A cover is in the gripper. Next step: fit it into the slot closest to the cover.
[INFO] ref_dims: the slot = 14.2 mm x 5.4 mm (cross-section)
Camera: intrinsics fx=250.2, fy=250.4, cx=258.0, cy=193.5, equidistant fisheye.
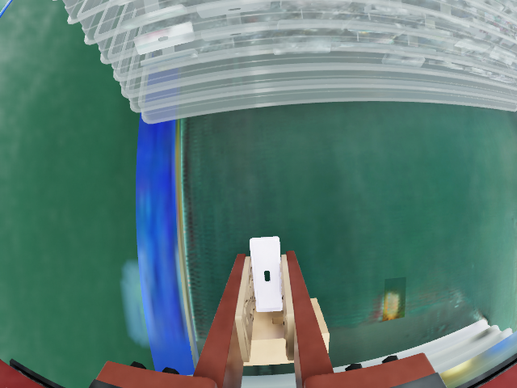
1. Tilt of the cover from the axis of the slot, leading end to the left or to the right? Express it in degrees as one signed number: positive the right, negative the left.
-1

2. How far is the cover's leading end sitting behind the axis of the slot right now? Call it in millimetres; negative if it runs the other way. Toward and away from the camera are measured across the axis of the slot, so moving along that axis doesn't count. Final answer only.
0

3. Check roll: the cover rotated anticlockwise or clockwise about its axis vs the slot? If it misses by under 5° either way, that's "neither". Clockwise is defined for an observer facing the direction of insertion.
neither

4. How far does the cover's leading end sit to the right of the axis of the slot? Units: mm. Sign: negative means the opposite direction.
-8

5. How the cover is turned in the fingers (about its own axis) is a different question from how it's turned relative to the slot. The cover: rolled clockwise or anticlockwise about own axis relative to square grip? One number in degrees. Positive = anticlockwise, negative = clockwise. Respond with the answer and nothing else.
1

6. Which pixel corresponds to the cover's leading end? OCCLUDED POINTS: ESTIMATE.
[269, 309]

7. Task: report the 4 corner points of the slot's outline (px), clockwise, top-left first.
[271, 317], [301, 315], [302, 321], [272, 324]

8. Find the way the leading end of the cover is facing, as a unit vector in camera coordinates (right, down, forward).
[0.08, 0.98, 0.19]

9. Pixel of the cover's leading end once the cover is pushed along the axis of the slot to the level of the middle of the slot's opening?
[270, 321]

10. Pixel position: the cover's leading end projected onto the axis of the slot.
[286, 308]
